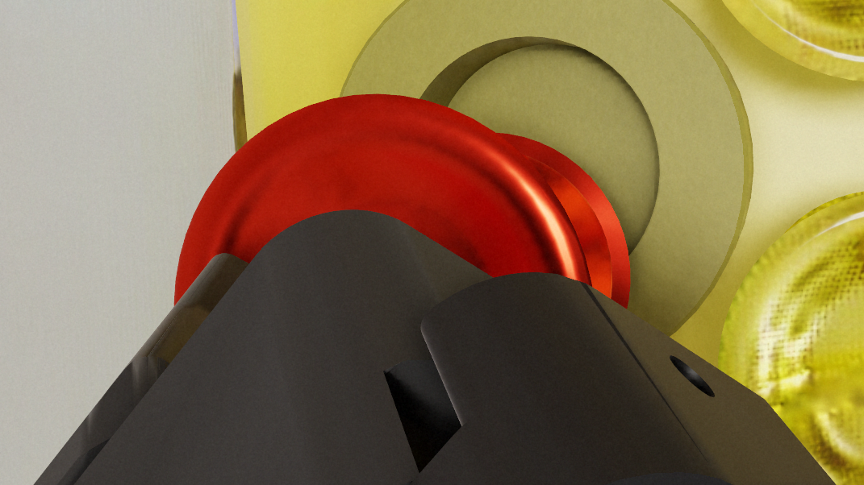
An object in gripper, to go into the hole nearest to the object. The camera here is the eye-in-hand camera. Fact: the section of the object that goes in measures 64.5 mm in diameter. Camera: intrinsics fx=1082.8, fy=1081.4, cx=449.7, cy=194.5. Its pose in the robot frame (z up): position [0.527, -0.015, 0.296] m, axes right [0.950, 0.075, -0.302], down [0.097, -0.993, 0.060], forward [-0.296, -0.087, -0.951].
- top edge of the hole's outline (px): x=525, y=36
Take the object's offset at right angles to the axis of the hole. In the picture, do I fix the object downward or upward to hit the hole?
Fix it upward in the picture.
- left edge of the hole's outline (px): x=400, y=168
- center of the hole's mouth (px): x=525, y=170
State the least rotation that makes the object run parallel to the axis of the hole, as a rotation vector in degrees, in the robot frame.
[2, 0, 0]
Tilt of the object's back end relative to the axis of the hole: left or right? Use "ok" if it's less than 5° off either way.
ok
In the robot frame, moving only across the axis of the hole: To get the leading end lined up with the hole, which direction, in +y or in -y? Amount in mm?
22.8 mm +y
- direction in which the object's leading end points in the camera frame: [0.29, -0.03, 0.96]
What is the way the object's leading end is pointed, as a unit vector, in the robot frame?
[-0.01, -0.03, -1.00]
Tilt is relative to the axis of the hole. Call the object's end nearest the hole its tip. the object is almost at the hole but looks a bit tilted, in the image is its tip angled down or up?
its tip is angled down.
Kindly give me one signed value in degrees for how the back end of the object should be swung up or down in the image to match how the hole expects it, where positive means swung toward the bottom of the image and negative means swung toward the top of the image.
+2°
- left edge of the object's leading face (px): x=359, y=268
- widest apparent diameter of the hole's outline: 266 px
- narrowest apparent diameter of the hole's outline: 257 px
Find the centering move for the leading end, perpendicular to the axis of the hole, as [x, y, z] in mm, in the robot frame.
[0.0, 22.8, 0.0]
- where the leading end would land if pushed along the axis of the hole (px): x=517, y=260
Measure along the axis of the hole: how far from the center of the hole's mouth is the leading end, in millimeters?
Hard to tell from nearly end-on: about 3 to 31 mm. A side view would settle it.
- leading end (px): x=490, y=273
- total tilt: 2°
